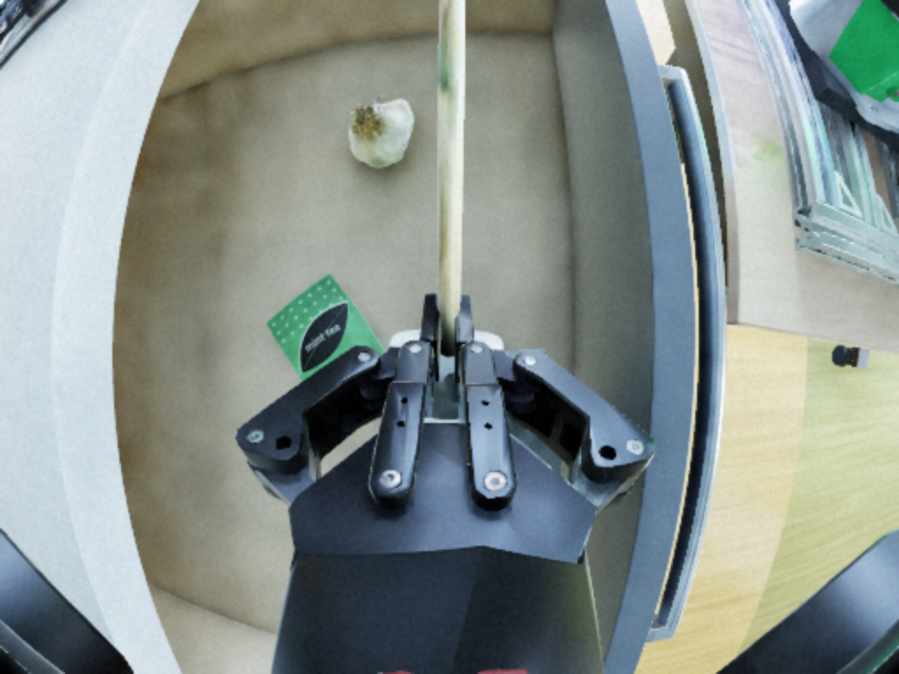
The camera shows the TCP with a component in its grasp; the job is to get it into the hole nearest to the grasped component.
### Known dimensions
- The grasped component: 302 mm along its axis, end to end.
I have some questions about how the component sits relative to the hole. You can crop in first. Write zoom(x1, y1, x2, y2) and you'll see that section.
zoom(330, 230, 600, 500)
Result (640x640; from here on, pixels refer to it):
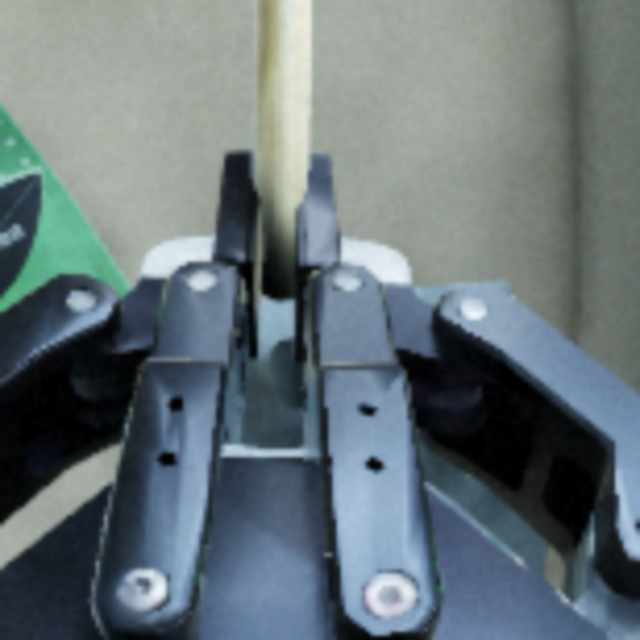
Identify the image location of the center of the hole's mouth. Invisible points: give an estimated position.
[296, 371]
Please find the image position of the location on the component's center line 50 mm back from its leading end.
[282, 21]
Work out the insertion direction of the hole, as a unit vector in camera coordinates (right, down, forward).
[0.05, 0.89, 0.45]
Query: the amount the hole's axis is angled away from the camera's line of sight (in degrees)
56 degrees
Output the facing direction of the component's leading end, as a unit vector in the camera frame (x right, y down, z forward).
[-0.01, 0.95, 0.32]
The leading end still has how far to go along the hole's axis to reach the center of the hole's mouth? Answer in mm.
20 mm
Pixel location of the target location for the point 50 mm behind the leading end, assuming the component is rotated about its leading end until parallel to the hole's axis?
[263, 28]
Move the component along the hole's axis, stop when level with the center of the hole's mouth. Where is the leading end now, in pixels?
[284, 371]
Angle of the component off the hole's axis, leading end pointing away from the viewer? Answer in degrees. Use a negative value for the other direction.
-8
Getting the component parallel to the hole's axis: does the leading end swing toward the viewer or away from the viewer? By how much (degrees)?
Away, 8 degrees
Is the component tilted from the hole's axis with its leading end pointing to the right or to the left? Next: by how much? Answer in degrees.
Left, 4 degrees
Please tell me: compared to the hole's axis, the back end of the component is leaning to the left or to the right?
Right
